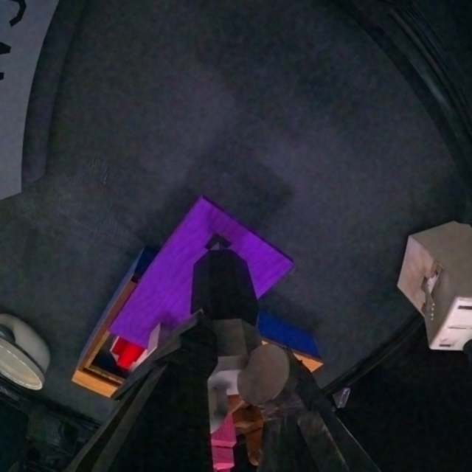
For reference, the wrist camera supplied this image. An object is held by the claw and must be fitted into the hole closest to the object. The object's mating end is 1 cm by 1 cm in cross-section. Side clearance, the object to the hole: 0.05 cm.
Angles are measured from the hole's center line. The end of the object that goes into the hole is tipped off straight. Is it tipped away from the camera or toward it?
away
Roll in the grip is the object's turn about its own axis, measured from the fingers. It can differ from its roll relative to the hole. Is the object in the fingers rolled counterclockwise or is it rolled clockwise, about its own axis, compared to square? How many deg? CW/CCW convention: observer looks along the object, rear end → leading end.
5° clockwise
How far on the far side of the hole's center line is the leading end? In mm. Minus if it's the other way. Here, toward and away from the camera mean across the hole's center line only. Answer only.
1.9
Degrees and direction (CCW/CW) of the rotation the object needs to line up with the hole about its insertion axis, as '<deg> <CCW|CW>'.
6 CCW
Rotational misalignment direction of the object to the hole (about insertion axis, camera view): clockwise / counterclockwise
clockwise
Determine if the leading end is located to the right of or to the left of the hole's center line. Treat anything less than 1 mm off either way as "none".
none
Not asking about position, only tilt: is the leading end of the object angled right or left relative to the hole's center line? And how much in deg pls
0°
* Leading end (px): (218, 249)
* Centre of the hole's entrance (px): (218, 245)
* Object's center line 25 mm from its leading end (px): (220, 273)
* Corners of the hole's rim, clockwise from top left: (216, 232), (232, 243), (219, 257), (204, 247)
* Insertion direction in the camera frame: [-0.11, -0.46, 0.88]
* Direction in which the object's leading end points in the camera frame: [-0.11, -0.43, 0.90]
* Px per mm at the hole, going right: 1.7
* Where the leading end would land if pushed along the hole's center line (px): (218, 248)
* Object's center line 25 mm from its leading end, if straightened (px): (220, 274)
